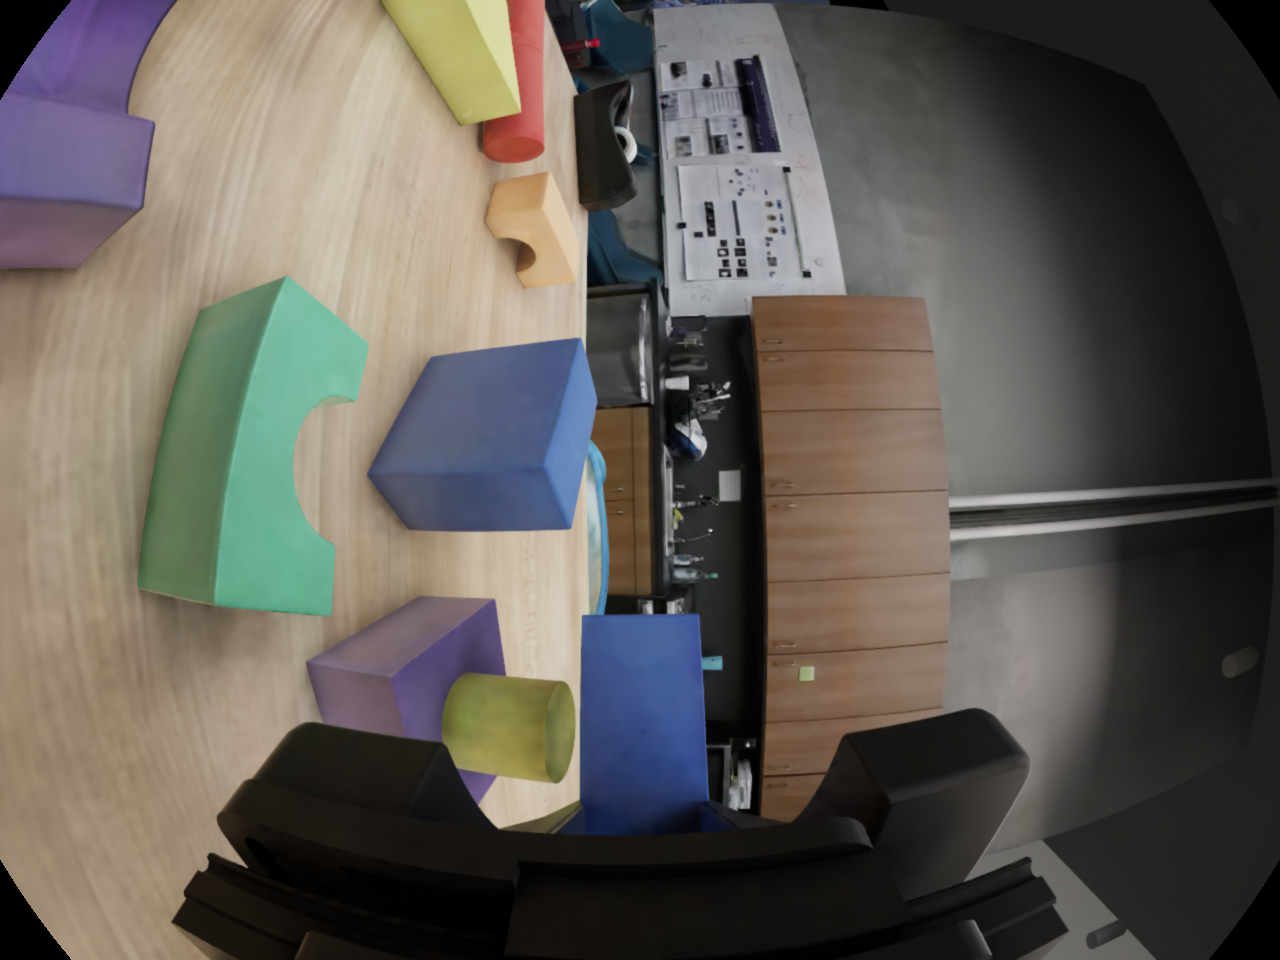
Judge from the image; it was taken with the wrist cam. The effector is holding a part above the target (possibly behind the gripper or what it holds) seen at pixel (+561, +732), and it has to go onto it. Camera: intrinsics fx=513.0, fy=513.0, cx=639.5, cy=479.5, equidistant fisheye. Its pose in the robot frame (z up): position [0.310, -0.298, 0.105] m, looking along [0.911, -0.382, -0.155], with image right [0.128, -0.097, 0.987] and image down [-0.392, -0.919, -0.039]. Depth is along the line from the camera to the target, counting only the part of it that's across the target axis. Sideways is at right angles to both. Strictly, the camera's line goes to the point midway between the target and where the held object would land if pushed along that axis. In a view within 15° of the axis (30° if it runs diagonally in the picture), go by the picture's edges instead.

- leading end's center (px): (590, 740)
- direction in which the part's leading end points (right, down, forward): [-1.00, 0.01, -0.01]
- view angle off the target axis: 73°
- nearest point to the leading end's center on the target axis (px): (589, 734)
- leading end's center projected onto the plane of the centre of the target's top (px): (563, 738)
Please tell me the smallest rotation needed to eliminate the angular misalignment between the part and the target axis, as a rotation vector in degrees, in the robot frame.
[-5, -8, 0]
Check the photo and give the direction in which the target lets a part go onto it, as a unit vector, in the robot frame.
[0.00, 0.00, -1.00]
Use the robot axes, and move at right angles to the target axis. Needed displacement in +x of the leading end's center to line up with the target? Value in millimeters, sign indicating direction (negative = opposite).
0
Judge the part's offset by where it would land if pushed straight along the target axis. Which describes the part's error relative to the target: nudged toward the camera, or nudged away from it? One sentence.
It's nudged away from the camera.
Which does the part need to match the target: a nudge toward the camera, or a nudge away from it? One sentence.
It needs a nudge toward the camera.
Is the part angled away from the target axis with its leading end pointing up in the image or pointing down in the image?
down
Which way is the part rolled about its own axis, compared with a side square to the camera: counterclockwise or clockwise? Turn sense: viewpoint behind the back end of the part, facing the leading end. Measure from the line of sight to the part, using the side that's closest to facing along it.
clockwise
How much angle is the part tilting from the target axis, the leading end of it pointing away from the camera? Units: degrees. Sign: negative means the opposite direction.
-9
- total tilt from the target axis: 10°
